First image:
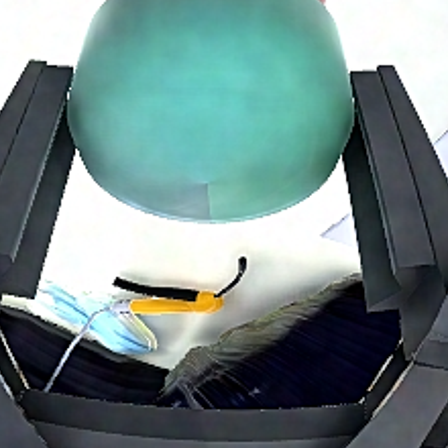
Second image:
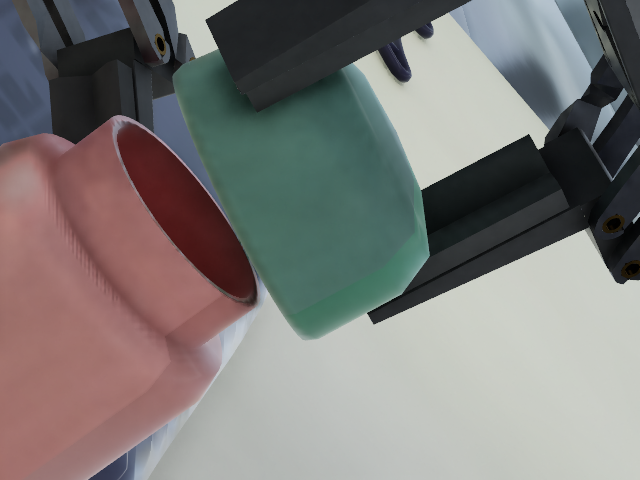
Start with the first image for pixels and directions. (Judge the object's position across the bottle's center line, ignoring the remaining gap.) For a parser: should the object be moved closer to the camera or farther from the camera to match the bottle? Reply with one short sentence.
It should be moved farther from the camera.
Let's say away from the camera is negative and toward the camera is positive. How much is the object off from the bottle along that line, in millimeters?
+2.5 mm
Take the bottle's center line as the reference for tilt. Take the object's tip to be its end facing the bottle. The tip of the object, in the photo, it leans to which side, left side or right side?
left
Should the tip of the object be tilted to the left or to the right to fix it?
The tip should be tilted to the right.
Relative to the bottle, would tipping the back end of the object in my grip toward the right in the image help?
No
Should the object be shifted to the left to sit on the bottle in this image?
Yes
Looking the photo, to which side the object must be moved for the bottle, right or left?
Left
